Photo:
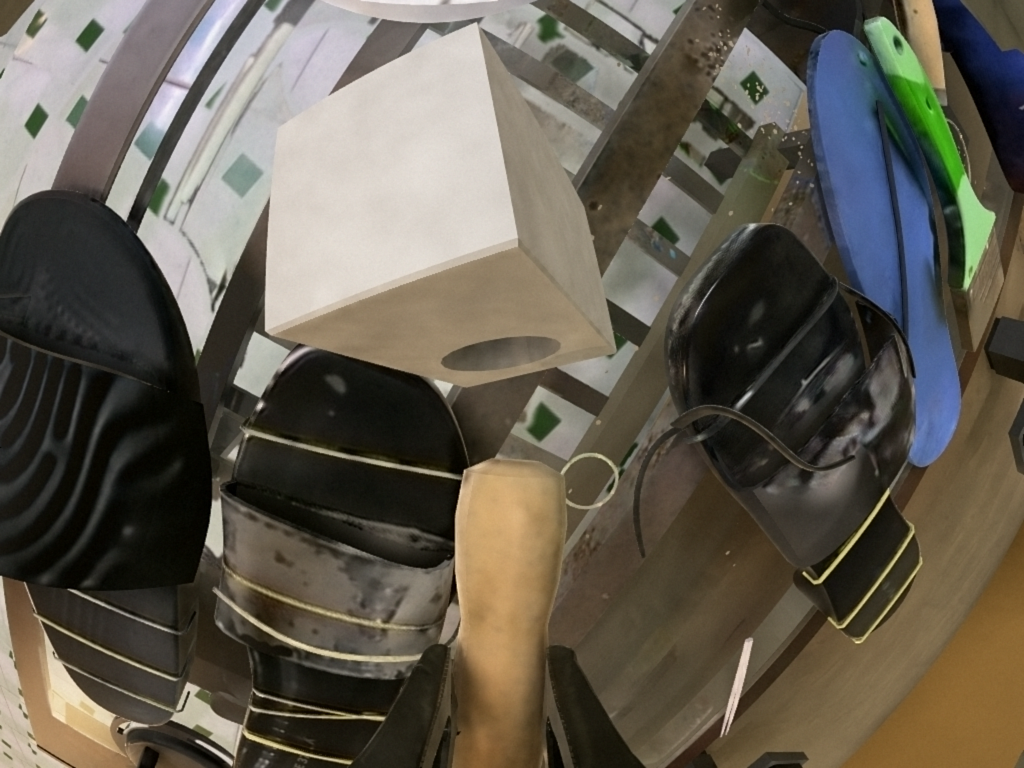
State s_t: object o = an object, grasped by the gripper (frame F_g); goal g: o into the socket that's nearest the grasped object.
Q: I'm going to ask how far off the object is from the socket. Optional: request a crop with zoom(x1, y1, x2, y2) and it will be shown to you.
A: zoom(220, 168, 820, 768)
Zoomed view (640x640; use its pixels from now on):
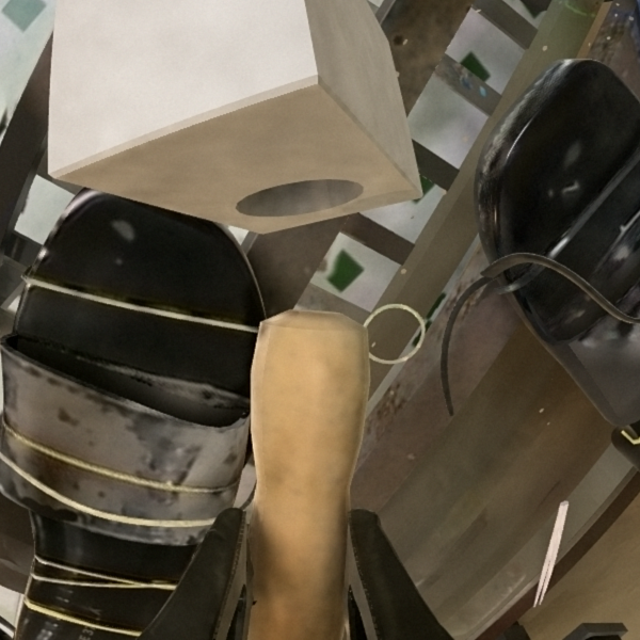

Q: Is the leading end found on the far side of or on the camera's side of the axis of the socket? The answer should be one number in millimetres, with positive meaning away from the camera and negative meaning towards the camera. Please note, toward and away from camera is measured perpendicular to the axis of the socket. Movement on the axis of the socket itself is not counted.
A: 3.9

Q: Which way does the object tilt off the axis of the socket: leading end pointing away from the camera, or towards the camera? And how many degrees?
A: towards, 5 degrees

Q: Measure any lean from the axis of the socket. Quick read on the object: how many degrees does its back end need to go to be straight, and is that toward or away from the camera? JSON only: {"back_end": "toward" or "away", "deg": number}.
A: {"back_end": "toward", "deg": 5}

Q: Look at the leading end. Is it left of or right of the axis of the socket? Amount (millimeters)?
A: left, 0.4 mm

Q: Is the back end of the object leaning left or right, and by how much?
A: Left, 12°
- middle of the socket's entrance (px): (300,200)
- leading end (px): (315,311)
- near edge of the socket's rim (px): (297,181)
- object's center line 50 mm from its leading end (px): (298,552)
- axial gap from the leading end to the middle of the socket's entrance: 20.6 mm
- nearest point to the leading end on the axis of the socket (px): (316,310)
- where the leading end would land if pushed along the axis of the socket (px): (298,205)
